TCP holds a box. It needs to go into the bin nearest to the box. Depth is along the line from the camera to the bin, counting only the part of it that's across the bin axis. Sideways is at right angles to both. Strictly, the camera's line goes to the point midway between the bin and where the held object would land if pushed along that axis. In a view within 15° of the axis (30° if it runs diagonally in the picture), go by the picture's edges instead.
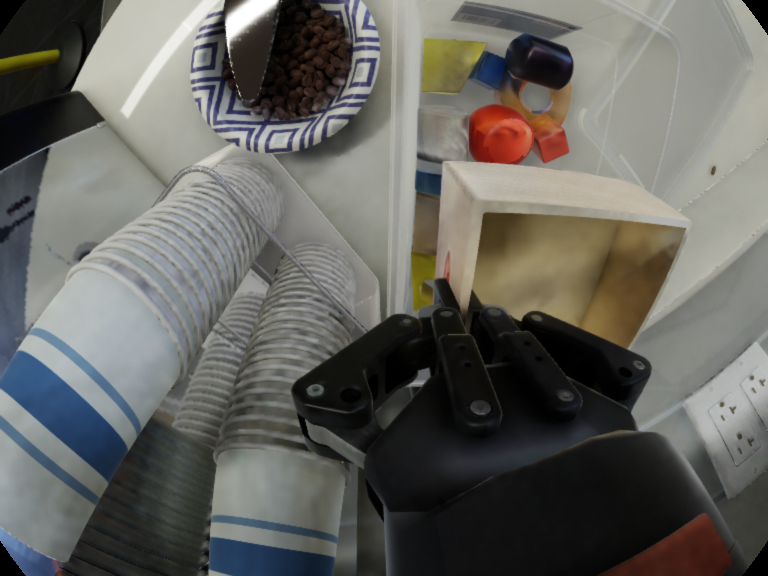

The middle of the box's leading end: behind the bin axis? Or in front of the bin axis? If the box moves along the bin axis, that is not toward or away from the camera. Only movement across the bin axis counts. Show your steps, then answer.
Leading end at [531, 263], bin at [540, 232]
Gap along the axis ≈ 8.4 mm
Pushed straight in, it lands at [526, 256]
Its miss has a component of 9.6 px away from the viewer
Scale that way ≈ 1.13 px/mm
Offset = 9.6 / 1.13 = 8.5 mm
Final answer: Behind
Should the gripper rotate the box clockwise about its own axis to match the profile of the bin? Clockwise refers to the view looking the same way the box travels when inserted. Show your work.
Across its leading end, its midline runs from [435, 264] to [604, 262]
Matched to the bin, that would run from [436, 261] to [603, 265]
So it's rolled about 2° anticlockwise
Final answer: Yes
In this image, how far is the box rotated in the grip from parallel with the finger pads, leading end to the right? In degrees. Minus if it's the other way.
0
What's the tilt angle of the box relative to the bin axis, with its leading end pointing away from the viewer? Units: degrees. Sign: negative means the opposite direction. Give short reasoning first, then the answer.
Leading end at [531, 263]
50 mm back along its center line: [563, 311]
If it were straight, that would be at [563, 312]
The difference has a component of 0.5 px toward the viewer
At about 1.07 px/mm, that's 0.5 / 1.07 = 0.5 mm
Its back end leans asin(0.5 / 50) = 1° that way, so its leading end points away from the viewer
Final answer: 1
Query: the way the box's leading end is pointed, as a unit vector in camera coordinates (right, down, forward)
[-0.02, -0.60, 0.80]
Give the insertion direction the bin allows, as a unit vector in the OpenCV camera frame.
[-0.02, -0.61, 0.79]
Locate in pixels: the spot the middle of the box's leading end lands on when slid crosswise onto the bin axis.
[546, 238]
